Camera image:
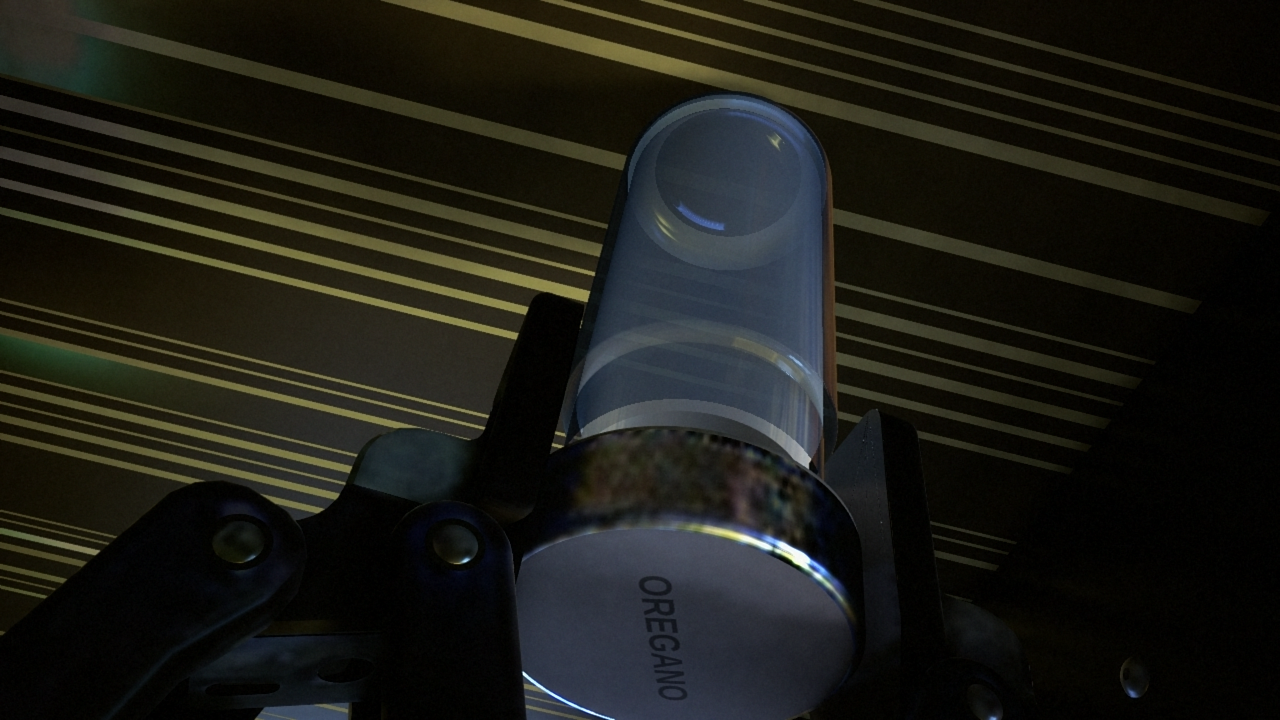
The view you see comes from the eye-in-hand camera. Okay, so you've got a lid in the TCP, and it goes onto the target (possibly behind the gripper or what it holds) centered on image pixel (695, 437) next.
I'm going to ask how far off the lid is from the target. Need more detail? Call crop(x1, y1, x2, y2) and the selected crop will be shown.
crop(390, 60, 1050, 720)
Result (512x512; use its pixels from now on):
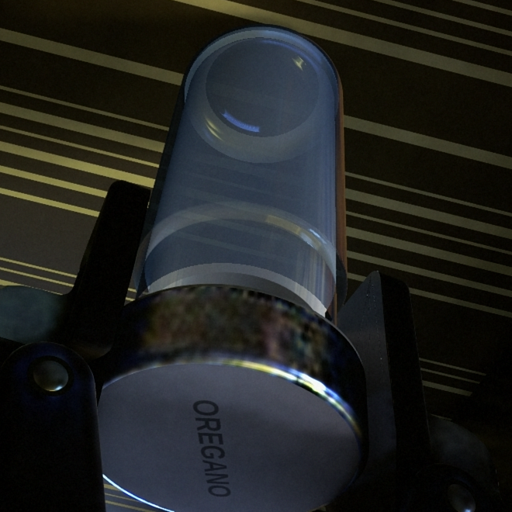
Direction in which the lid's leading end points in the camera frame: [0.12, -0.67, 0.73]
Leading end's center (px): (225, 377)
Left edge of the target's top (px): (133, 279)
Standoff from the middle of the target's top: 30.4 mm
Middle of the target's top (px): (237, 292)
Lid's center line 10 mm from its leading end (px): (219, 430)
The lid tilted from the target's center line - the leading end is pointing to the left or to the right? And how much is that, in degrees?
0 degrees
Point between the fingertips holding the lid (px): (244, 258)
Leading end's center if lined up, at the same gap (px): (222, 419)
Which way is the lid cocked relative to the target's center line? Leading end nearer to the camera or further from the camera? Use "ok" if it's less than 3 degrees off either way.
ok
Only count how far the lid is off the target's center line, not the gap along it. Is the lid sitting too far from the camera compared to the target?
No
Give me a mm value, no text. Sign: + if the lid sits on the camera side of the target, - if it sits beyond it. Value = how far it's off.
11.5
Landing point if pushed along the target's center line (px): (241, 250)
